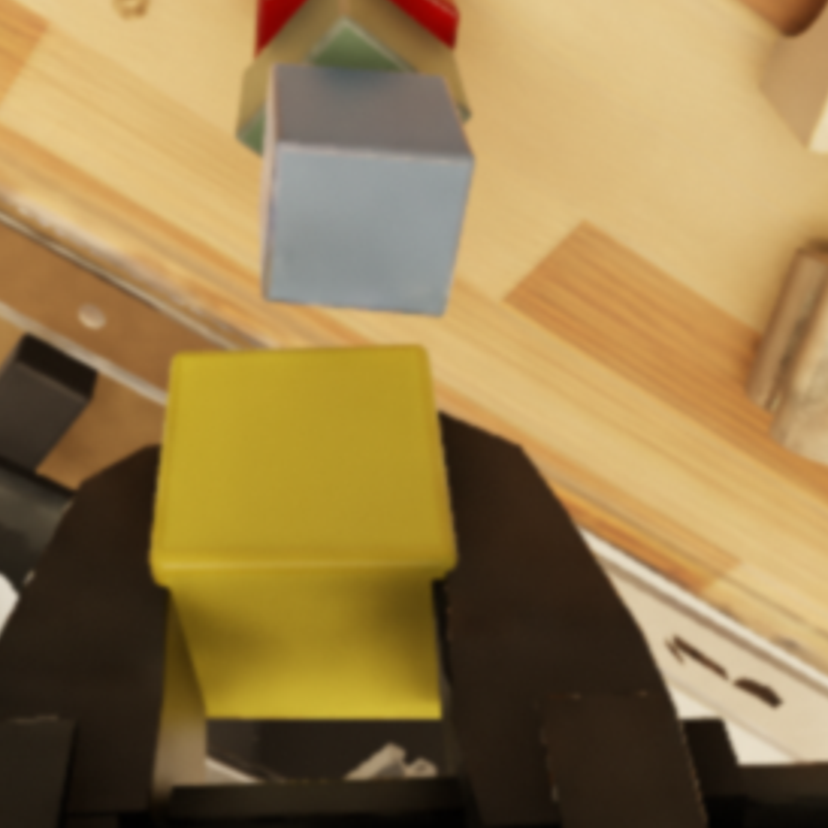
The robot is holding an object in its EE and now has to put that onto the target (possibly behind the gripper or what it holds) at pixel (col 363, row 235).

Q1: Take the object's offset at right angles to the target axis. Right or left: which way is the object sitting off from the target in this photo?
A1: left

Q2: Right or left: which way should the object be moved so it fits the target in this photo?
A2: right

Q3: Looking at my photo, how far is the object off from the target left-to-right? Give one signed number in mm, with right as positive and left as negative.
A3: -8.1 mm

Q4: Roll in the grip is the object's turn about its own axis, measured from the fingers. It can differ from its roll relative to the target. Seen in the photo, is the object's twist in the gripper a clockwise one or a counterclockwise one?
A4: It's a clockwise twist.

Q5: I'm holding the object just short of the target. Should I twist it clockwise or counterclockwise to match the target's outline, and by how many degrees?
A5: Clockwise, 9 degrees.

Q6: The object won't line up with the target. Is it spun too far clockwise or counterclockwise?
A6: It's spun 9° too far counterclockwise.

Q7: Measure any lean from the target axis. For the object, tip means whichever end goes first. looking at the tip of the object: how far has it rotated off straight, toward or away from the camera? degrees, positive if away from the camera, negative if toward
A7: -7°

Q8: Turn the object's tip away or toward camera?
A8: away
